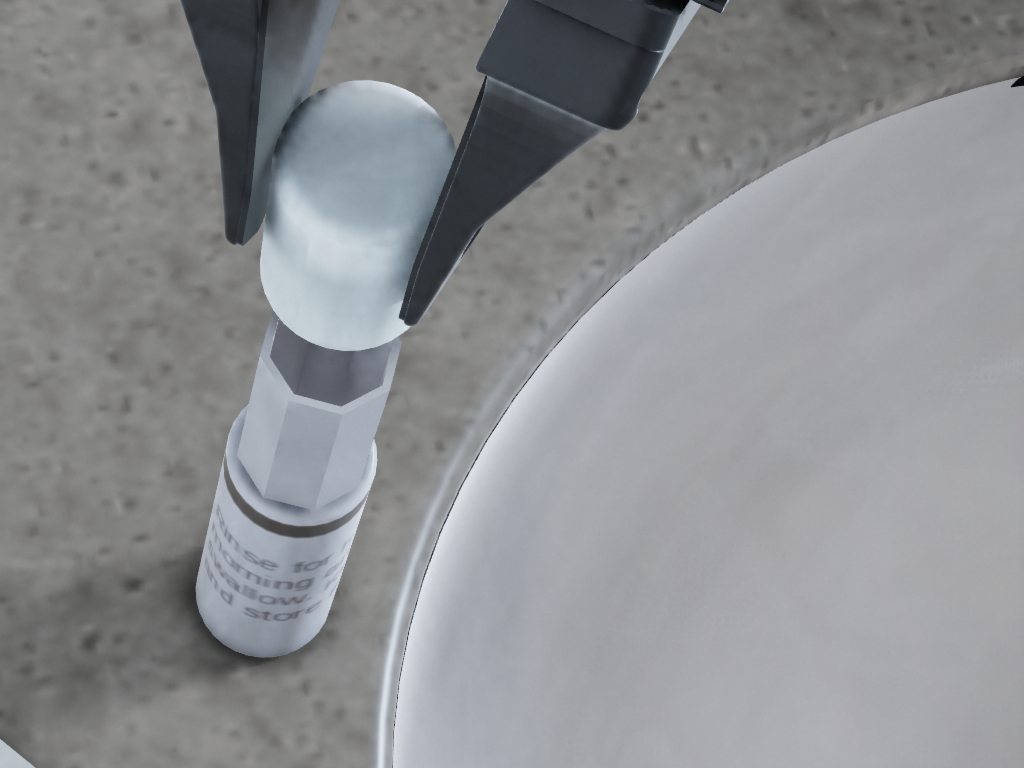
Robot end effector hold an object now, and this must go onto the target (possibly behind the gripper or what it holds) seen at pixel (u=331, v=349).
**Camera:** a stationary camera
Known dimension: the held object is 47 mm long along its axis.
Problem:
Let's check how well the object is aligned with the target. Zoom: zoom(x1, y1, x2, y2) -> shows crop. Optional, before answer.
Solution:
zoom(120, 10, 590, 480)
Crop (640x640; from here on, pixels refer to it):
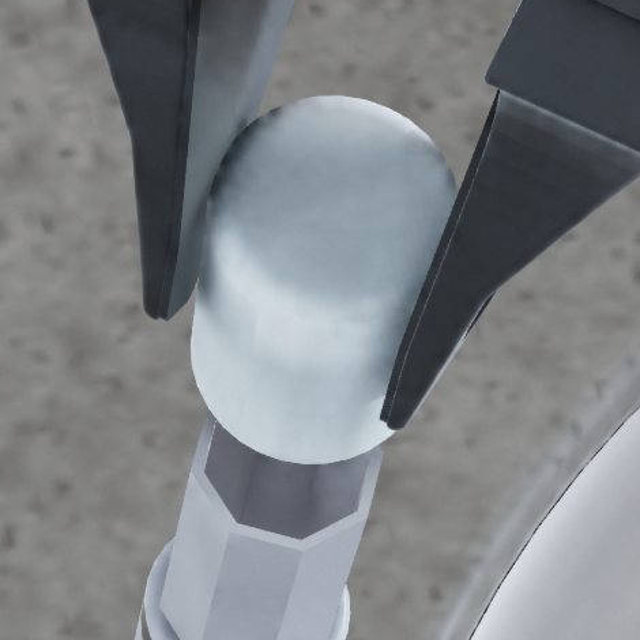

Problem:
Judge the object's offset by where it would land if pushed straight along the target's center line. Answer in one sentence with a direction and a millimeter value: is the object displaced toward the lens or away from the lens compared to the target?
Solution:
It is displaced 12.4 mm away from the lens.

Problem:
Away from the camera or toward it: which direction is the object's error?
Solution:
Away from the camera.

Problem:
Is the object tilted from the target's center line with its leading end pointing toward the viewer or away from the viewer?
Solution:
Away

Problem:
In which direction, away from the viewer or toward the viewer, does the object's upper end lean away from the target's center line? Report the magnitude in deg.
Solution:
Toward, 4°

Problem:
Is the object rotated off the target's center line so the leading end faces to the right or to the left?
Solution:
Right

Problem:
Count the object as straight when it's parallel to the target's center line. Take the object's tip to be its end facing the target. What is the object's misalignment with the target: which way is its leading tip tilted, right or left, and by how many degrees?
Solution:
Right, 2 degrees
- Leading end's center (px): (308, 360)
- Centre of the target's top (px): (287, 461)
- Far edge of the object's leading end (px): (336, 258)
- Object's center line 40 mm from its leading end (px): (333, 227)
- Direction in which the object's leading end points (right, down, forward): [-0.12, 0.36, 0.93]
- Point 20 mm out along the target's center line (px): (307, 392)

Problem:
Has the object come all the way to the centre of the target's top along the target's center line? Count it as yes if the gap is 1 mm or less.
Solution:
No
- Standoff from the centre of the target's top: 4.4 mm
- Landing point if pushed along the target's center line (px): (304, 375)
